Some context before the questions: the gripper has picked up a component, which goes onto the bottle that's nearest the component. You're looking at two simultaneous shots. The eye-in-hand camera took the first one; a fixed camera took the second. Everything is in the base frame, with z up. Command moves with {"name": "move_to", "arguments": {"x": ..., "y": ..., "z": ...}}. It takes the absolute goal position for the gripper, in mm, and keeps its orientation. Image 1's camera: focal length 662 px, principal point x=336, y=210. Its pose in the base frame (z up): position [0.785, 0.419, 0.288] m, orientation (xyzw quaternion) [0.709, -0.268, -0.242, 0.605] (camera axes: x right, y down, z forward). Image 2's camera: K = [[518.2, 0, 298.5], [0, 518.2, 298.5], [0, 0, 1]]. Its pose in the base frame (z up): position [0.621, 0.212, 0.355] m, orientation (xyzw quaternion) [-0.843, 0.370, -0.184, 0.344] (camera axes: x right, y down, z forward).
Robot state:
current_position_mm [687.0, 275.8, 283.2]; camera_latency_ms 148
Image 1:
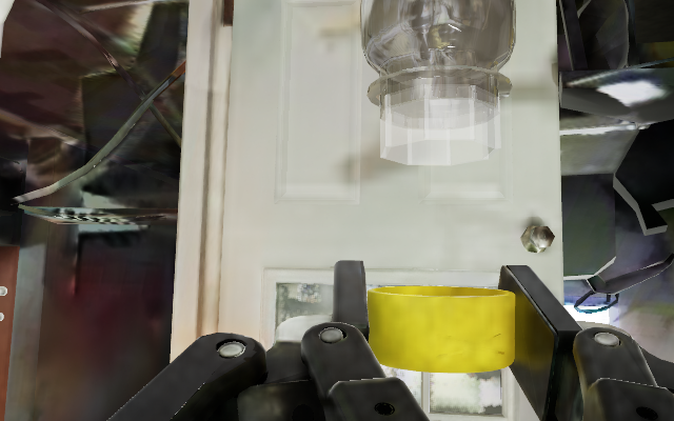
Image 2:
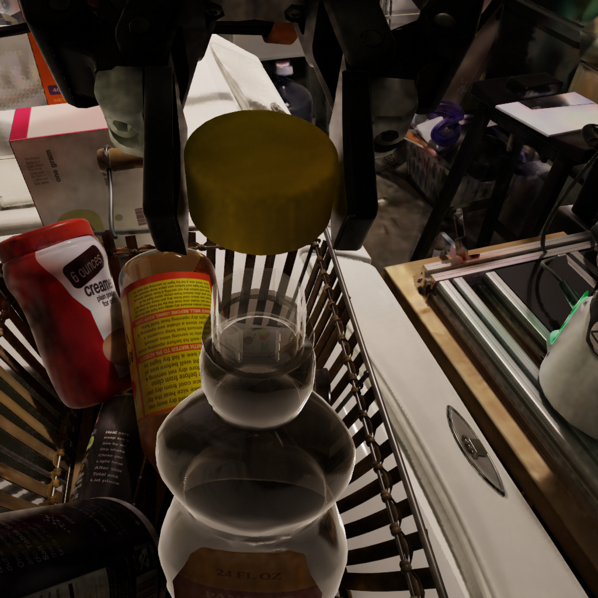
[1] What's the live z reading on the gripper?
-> 283.2
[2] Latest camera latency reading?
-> 148 ms
